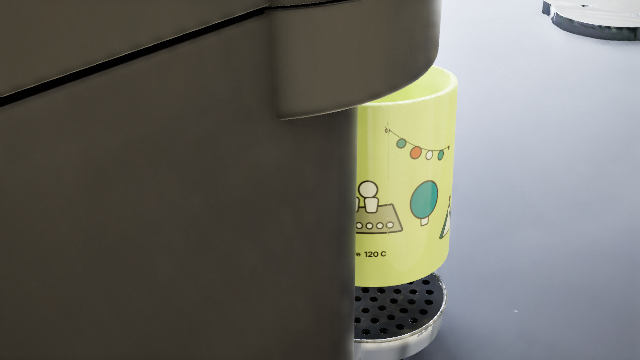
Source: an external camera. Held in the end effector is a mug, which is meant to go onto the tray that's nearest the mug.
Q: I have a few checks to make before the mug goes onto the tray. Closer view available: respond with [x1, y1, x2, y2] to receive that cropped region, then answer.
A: [170, 20, 510, 360]
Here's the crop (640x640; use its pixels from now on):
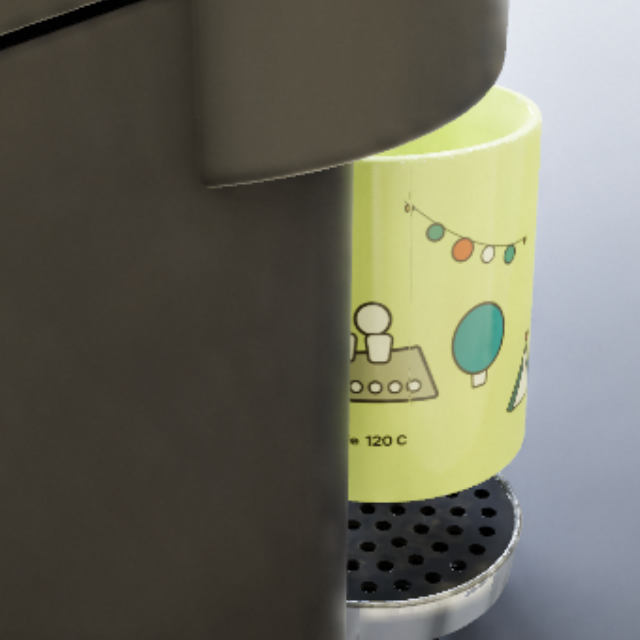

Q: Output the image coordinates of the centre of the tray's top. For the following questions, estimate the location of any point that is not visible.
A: (362, 512)

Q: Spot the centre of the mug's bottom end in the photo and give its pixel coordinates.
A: (379, 429)

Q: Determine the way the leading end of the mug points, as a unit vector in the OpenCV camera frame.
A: [0.03, 0.92, 0.40]

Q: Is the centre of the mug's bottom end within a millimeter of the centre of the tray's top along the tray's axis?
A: no

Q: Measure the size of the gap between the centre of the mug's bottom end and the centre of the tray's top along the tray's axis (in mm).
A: 23.4 mm

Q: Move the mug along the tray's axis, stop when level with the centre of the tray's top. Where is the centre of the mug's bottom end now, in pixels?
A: (377, 494)

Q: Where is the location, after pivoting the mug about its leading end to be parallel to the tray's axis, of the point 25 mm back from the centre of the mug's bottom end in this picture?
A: (381, 355)

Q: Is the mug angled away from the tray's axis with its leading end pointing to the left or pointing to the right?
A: right

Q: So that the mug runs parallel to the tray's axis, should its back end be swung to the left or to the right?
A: right

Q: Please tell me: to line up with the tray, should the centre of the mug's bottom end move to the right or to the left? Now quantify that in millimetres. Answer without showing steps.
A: left, 4.5 mm

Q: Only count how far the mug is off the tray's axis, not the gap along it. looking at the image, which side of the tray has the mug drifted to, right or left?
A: right

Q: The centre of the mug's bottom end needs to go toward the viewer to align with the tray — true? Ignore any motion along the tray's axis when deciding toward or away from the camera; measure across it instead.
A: yes

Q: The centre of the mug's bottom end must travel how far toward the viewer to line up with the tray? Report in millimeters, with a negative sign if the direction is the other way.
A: 9.4

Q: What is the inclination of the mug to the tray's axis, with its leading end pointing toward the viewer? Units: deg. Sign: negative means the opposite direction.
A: 5

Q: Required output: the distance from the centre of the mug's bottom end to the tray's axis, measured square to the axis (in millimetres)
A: 10.5 mm
